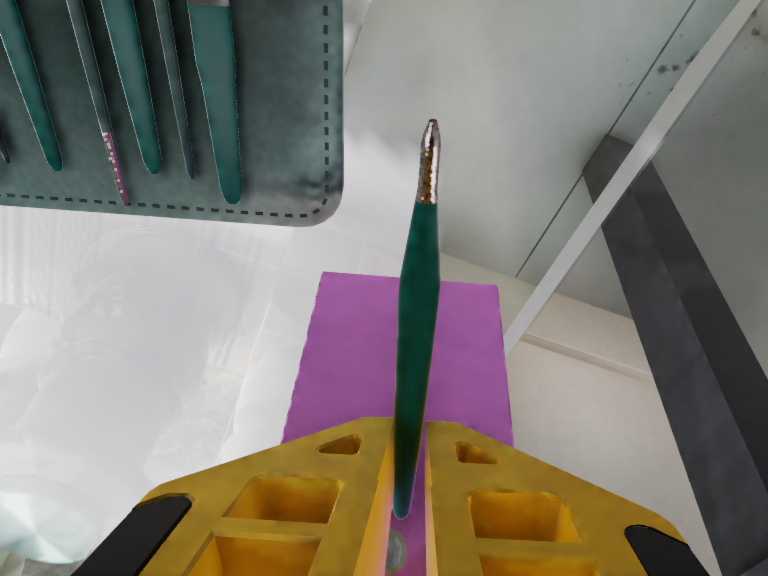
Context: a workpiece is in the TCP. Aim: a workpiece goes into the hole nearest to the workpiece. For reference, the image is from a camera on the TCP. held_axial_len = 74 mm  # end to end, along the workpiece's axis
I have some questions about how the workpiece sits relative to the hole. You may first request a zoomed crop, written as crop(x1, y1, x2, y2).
crop(290, 356, 510, 576)
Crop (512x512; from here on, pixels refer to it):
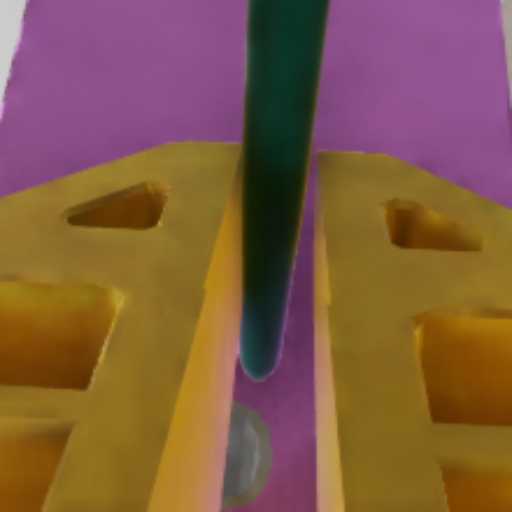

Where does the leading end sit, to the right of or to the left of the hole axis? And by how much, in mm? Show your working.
Leading end at (258, 373), hole at (201, 450)
Gap along the axis ≈ 8.1 mm
Pushed straight in, it lands at (251, 430)
Its miss has a component of 48.1 px to the right
Scale that way ≈ 12.93 px/mm
Offset = 48.1 / 12.93 = 3.7 mm
Final answer: Right, 3.7 mm

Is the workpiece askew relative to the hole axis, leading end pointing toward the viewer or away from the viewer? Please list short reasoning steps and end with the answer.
If it were straight, the workpiece would be seen about 31° from end-on
It's seen about 30° from end-on
Its tail end leans 31 - 30 = 1° toward the viewer, so its leading end points away from the viewer
Final answer: Away

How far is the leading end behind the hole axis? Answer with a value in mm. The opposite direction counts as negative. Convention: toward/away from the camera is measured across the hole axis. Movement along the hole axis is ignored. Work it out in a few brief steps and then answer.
Leading end at (258, 373), hole at (201, 450)
Gap along the axis ≈ 8.1 mm
Pushed straight in, it lands at (251, 430)
Its miss has a component of 25.2 px away from the viewer
Scale that way ≈ 12.17 px/mm
Offset = 25.2 / 12.17 = 2.1 mm
Final answer: +2.1
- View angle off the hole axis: 28°
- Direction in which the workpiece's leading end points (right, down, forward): [-0.03, 0.76, 0.65]
